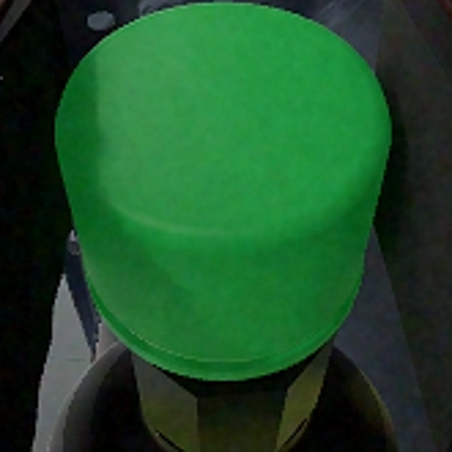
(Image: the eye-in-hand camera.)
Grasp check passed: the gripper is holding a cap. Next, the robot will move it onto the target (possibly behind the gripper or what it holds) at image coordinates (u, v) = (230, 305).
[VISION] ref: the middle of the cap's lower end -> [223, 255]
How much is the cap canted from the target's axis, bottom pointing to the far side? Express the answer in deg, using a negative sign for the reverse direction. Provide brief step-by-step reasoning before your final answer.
If it were straight, the cap would be seen about 38° from end-on
It's seen about 31° from end-on
Its top leans 38 - 31 = 7° to the near side, so its bottom points to the far side
So: 7

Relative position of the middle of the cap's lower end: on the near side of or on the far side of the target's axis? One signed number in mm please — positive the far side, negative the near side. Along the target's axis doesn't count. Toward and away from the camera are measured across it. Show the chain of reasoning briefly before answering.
Bottom at [223, 255], target at [230, 305]
Gap along the axis ≈ 6.7 mm
Pushed straight on, it lands at [223, 289]
Its miss has a component of 15.7 px to the far side
Scale that way ≈ 6.9 px/mm
Offset = 15.7 / 6.9 = 2.3 mm
So: 2.3

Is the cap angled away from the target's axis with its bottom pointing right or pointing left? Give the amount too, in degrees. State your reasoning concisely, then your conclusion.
Bottom at [223, 255]
20 mm back along its center line: [222, 139]
If it were straight, that would be at [227, 120]
The difference has a component of 3.6 px left
At about 11.2 px/mm, that's 3.6 / 11.2 = 0.3 mm
Its top leans asin(0.3 / 20) = 1° that way, so its bottom points right
So: Right, 1 degree

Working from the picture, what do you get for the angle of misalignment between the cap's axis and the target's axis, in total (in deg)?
7 degrees
